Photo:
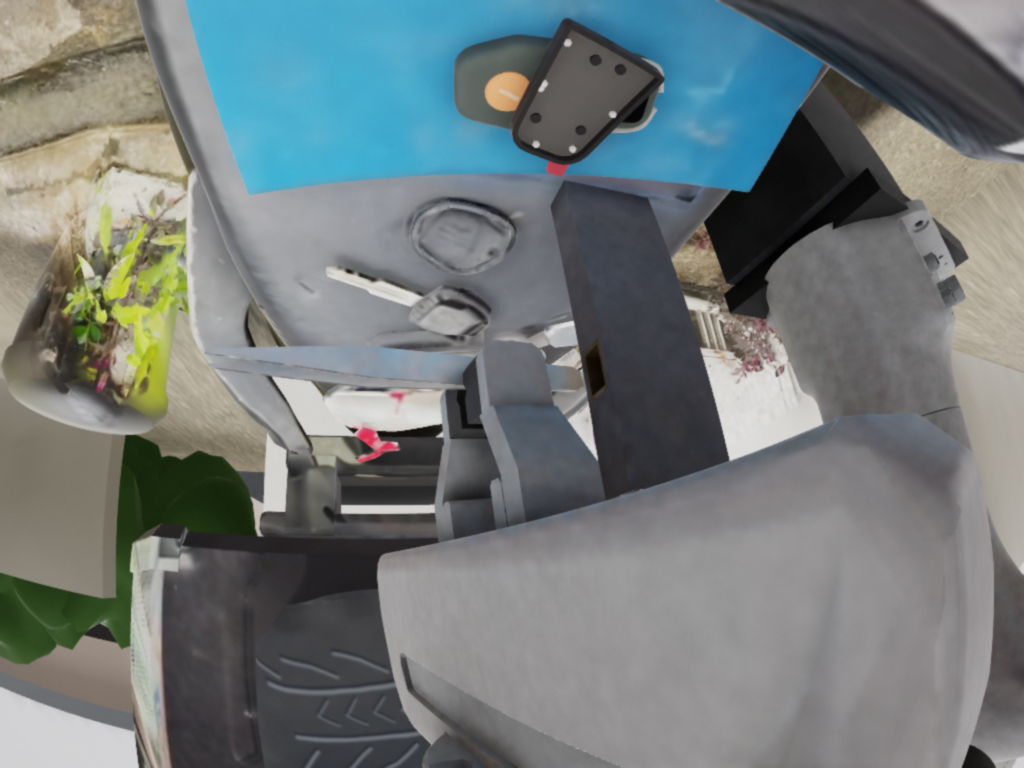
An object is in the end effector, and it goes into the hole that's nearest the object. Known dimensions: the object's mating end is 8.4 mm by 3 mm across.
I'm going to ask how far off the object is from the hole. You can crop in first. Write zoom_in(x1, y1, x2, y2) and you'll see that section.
zoom_in(520, 310, 650, 440)
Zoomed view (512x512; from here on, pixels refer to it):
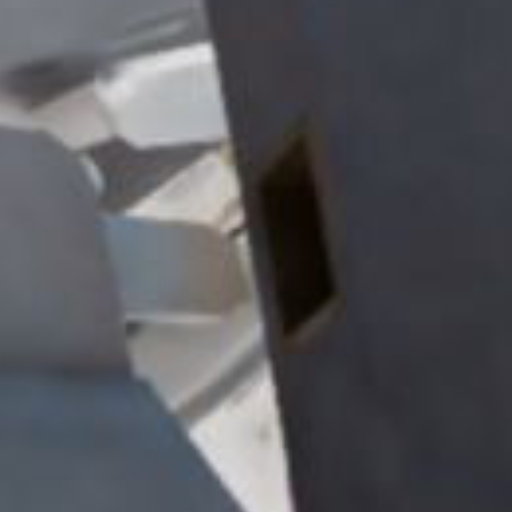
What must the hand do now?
Swing the object's back end 10° farther from the camera, pivoting on its leading end. Move the object 3 mm up in the image and 5 mm closer to the camera. Then push it straight in.
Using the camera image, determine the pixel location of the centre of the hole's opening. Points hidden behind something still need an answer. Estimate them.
[295, 236]
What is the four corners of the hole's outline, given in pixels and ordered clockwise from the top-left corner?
[303, 132], [335, 295], [285, 339], [257, 183]
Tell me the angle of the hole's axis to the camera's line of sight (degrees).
62°
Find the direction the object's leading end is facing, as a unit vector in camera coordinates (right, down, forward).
[0.88, 0.05, 0.47]
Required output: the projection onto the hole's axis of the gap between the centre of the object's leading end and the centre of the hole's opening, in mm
2 mm
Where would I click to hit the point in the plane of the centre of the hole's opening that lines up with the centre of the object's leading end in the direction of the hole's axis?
[264, 276]
